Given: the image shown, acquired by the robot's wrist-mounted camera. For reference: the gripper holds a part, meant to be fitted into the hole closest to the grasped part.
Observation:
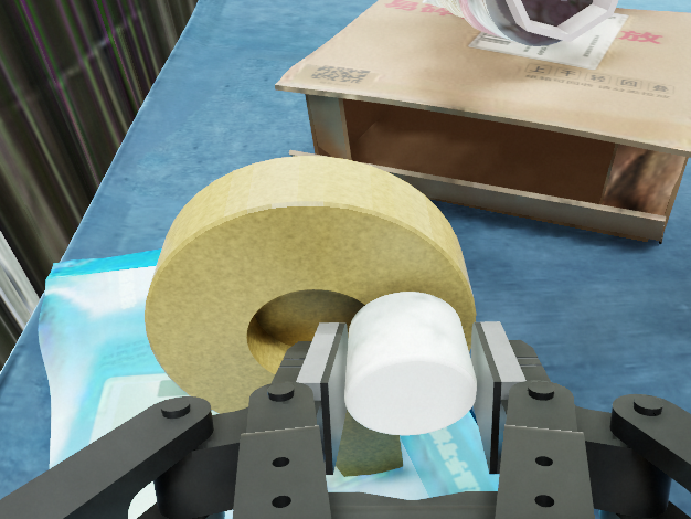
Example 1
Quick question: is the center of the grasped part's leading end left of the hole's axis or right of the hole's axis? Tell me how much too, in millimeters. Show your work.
Leading end at (404, 330), hole at (316, 340)
Gap along the axis ≈ 3.2 mm
Pushed straight in, it lands at (403, 322)
Its miss has a component of 88.6 px right
Scale that way ≈ 3.56 px/mm
Offset = 88.6 / 3.56 = 24.9 mm
Final answer: Right, 24.9 mm
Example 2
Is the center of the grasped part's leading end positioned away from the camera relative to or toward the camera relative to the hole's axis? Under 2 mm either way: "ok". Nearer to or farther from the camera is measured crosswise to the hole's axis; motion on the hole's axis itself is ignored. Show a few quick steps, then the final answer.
Leading end at (404, 330), hole at (316, 340)
Gap along the axis ≈ 3.2 mm
Pushed straight in, it lands at (403, 322)
Its miss has a component of 13.1 px toward the camera
Scale that way ≈ 2.51 px/mm
Offset = 13.1 / 2.51 = 5.2 mm
Final answer: Toward
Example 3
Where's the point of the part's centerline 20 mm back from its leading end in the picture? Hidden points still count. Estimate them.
(410, 389)
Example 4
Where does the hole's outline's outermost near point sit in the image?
(309, 289)
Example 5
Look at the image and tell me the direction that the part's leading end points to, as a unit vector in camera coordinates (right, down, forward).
[-0.07, -0.72, 0.69]
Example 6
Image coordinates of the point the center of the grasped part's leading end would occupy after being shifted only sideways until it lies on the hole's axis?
(315, 348)
